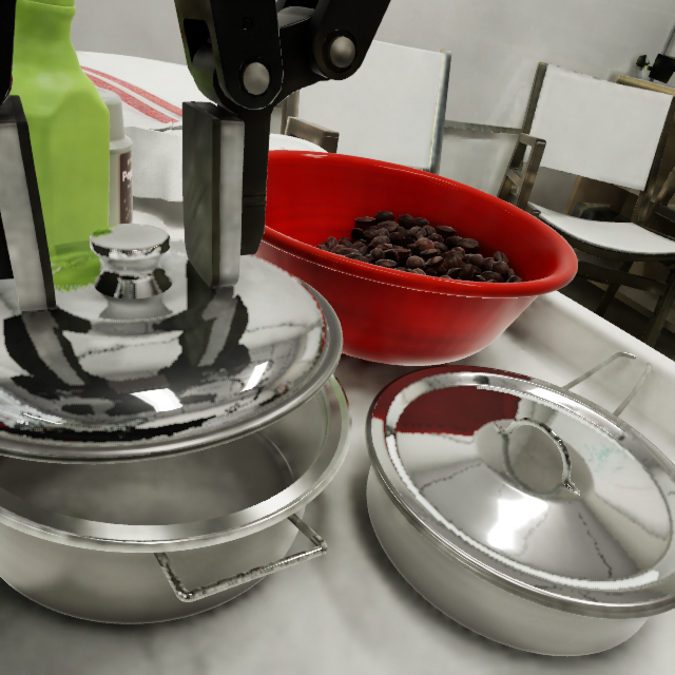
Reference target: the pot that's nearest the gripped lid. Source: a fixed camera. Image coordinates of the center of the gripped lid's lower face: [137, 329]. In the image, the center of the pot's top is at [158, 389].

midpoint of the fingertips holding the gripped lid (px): [129, 281]
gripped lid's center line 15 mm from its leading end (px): [133, 269]
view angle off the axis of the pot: 53.9 degrees
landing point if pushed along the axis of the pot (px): [133, 400]
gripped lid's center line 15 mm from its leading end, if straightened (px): [140, 270]
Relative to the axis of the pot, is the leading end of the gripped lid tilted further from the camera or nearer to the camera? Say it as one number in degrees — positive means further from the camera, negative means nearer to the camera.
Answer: -1.8
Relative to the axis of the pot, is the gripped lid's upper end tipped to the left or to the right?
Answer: left
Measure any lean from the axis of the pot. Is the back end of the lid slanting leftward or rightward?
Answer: It slants leftward.
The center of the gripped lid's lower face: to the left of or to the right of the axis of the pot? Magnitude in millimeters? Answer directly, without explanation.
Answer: 5.9 mm left
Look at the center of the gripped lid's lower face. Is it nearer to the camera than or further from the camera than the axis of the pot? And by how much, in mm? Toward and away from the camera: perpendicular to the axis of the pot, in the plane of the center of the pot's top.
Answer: 4.9 mm nearer
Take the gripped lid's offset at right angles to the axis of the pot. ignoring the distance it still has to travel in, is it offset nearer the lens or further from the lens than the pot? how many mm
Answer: nearer the lens, 4.9 mm
